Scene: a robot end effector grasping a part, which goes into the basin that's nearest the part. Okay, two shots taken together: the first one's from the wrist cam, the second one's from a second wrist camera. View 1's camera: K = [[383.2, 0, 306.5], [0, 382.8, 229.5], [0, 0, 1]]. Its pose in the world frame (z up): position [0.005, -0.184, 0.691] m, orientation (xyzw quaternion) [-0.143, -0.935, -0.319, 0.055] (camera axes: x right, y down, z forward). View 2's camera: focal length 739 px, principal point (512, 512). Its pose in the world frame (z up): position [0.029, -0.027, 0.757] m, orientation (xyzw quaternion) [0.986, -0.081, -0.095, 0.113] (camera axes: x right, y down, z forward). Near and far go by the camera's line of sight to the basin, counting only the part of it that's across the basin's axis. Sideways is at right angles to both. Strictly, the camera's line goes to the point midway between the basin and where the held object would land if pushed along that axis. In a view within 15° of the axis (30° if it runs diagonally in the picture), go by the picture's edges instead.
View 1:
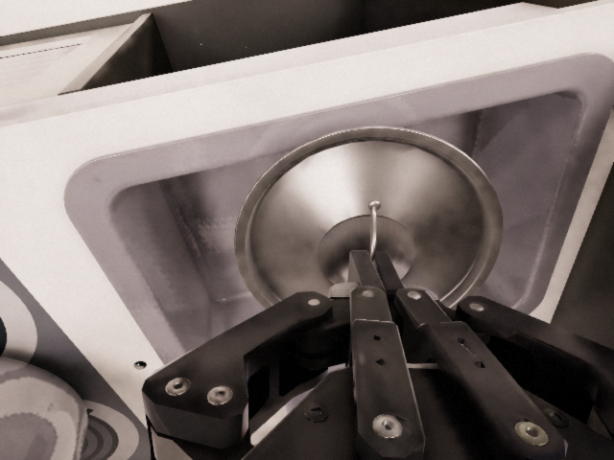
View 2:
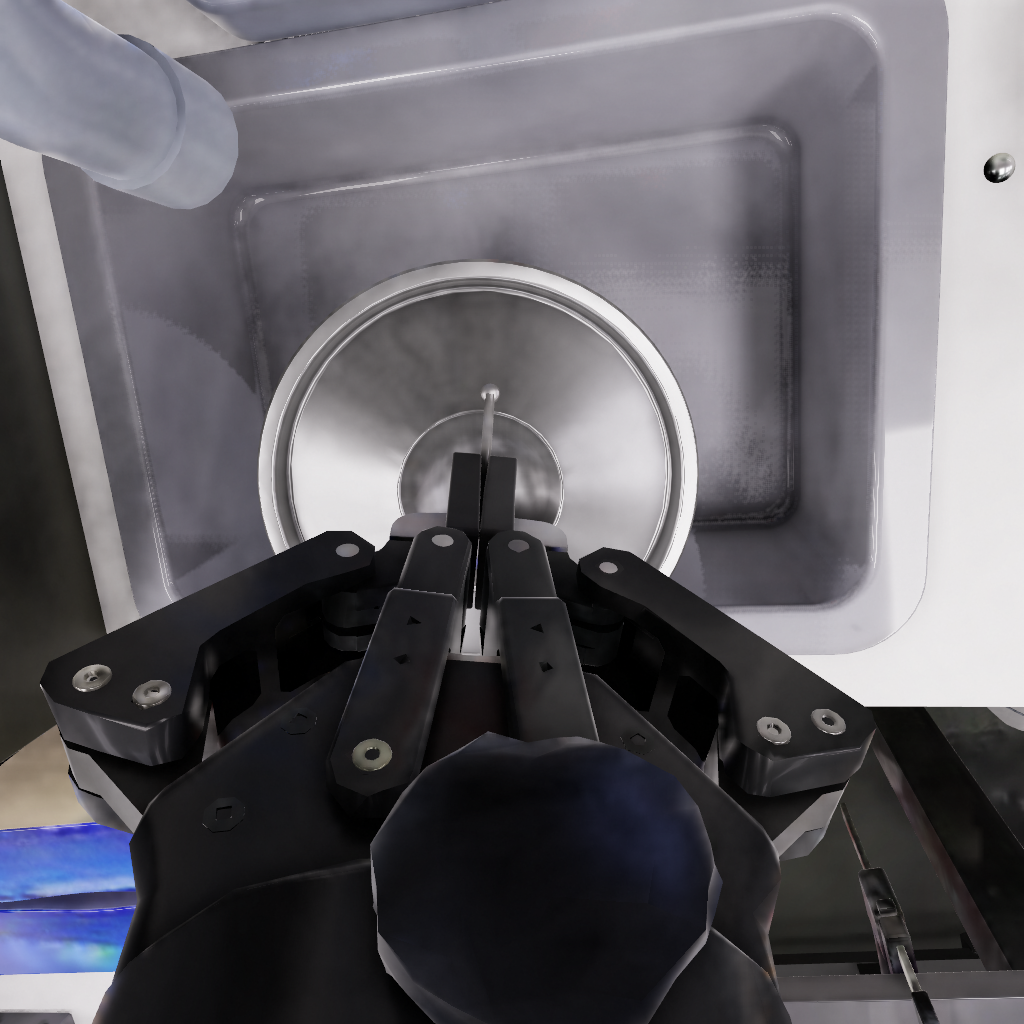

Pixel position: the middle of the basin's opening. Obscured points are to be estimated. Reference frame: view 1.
(364, 267)
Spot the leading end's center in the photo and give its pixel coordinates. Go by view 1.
(364, 244)
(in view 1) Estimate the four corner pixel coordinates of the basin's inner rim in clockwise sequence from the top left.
(93, 194), (593, 84), (523, 309), (206, 392)
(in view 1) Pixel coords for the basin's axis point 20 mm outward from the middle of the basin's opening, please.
(376, 292)
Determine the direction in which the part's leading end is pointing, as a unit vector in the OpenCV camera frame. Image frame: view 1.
[0.02, -0.56, 0.83]
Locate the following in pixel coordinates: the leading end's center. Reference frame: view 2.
(480, 483)
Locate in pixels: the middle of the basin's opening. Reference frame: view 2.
(469, 364)
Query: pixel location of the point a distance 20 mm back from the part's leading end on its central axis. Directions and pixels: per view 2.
(481, 503)
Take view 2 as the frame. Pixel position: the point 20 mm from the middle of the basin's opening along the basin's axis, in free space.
(452, 368)
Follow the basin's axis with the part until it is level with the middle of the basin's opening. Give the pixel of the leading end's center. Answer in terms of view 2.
(493, 471)
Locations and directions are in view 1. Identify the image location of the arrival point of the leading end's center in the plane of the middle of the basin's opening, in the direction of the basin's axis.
(353, 222)
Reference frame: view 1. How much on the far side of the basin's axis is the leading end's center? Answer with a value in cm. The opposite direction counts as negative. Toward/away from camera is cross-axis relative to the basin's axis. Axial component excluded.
-3.26
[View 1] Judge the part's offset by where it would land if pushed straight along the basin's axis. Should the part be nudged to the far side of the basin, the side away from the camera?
Yes
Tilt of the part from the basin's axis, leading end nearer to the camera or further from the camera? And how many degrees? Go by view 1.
further, 7°
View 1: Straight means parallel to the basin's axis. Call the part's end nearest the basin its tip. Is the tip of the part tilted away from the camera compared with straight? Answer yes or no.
yes
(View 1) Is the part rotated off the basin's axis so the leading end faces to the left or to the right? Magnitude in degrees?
right, 10°
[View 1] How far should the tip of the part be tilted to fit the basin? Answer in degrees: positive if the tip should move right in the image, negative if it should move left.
-10°
